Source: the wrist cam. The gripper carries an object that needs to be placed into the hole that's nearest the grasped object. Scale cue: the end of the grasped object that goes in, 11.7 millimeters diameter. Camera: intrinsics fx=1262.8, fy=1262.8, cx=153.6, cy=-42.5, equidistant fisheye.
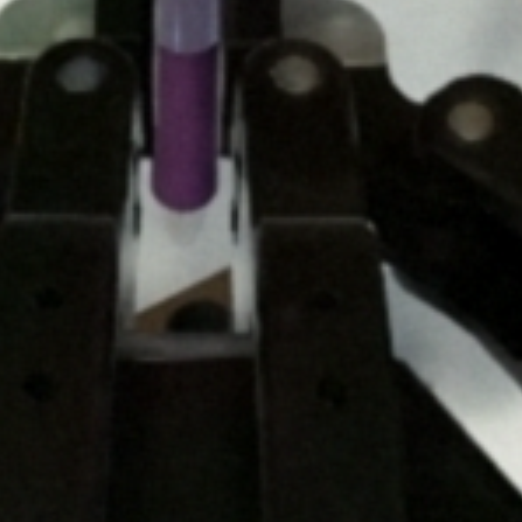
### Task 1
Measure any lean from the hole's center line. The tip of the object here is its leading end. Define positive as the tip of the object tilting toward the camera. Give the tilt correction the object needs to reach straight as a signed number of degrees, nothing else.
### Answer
8
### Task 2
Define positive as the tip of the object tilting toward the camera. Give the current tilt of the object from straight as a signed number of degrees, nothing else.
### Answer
-8
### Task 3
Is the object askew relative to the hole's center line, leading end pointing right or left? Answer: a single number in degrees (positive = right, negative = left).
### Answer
-5
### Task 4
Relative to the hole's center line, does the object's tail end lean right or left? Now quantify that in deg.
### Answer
Right, 5°
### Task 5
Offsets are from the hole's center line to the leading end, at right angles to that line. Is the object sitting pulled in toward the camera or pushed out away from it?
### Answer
Pulled in toward the camera, 2.6 mm.
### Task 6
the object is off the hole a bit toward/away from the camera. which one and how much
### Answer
toward, 2.6 mm
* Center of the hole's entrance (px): (200, 325)
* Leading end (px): (183, 238)
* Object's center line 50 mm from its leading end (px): (186, 43)
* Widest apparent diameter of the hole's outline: 63 px
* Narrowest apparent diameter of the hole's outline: 48 px
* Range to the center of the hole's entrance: 25.1 cm
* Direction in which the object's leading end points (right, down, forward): [0.01, 0.75, 0.67]
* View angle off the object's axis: 36°
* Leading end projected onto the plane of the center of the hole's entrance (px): (197, 336)
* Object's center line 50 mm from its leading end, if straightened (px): (151, 18)
